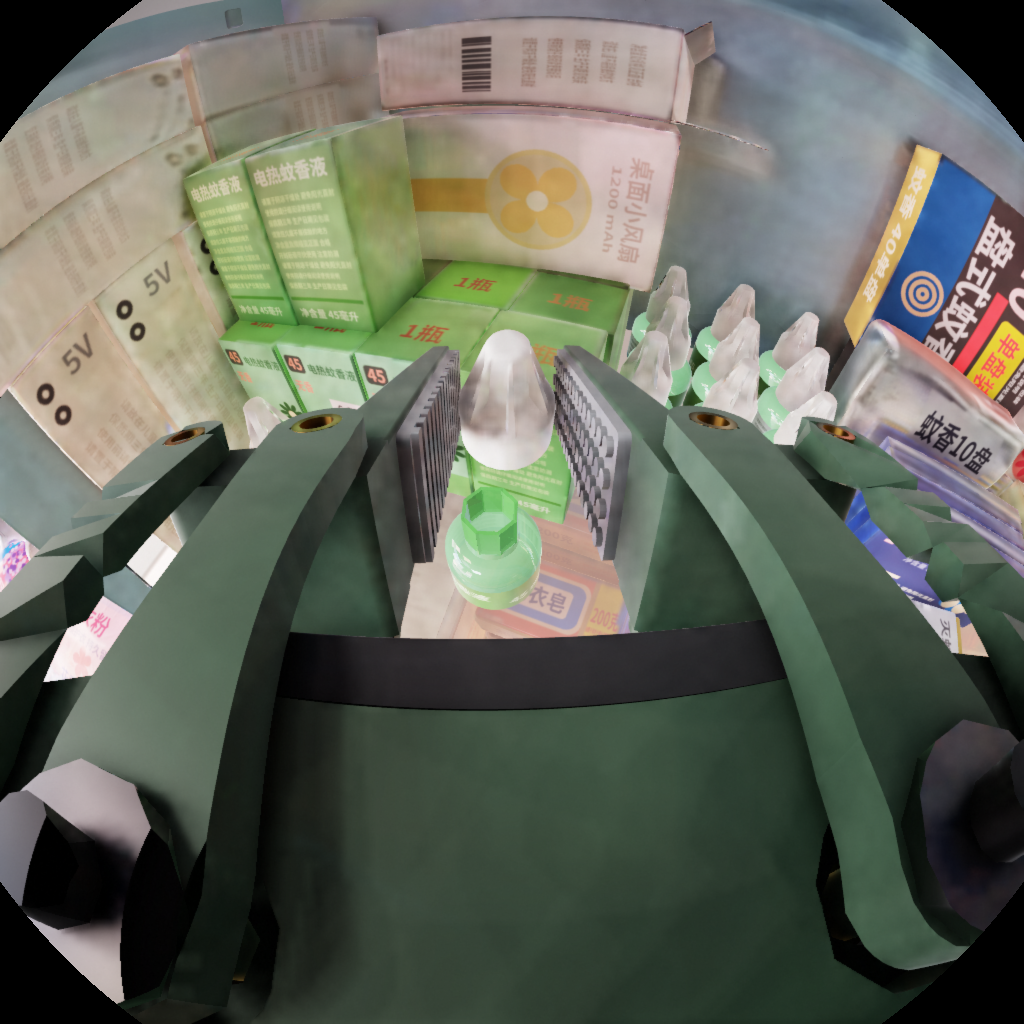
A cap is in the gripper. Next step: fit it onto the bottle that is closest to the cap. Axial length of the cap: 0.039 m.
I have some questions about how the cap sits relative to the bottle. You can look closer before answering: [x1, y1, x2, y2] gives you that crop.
[240, 170, 650, 580]
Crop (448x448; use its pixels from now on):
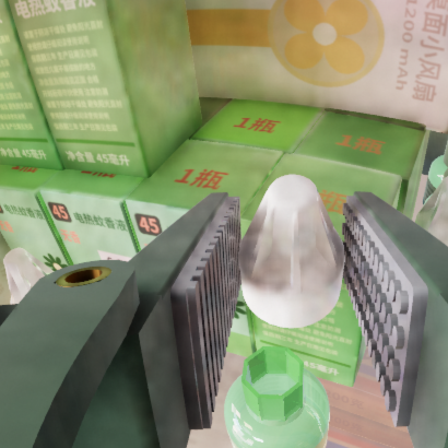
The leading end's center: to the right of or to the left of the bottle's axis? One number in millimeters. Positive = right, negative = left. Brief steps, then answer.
Leading end at (291, 283), bottle at (272, 371)
Gap along the axis ≈ 36.5 mm
Pushed straight on, it lands at (293, 357)
Its miss has a component of 21.6 px right
Scale that way ≈ 3.01 px/mm
Offset = 21.6 / 3.01 = 7.2 mm
So: +7.2
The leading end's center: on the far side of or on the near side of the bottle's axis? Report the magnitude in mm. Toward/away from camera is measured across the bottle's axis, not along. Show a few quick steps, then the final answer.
Leading end at (291, 283), bottle at (272, 371)
Gap along the axis ≈ 36.5 mm
Pushed straight on, it lands at (293, 357)
Its miss has a component of 13.0 px to the far side
Scale that way ≈ 2.53 px/mm
Offset = 13.0 / 2.53 = 5.1 mm
So: Far side, 5.1 mm
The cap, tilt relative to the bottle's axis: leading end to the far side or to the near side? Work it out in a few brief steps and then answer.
If it were straight, the cap would be seen about 42° from end-on
It's seen about 30° from end-on
Its top leans 42 - 30 = 12° to the near side, so its leading end points to the far side
So: Far side
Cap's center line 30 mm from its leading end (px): (292, 216)
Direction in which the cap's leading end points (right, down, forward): [-0.02, 0.32, 0.95]
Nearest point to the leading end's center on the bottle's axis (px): (265, 299)
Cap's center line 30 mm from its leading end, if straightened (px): (288, 195)
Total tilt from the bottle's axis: 13°
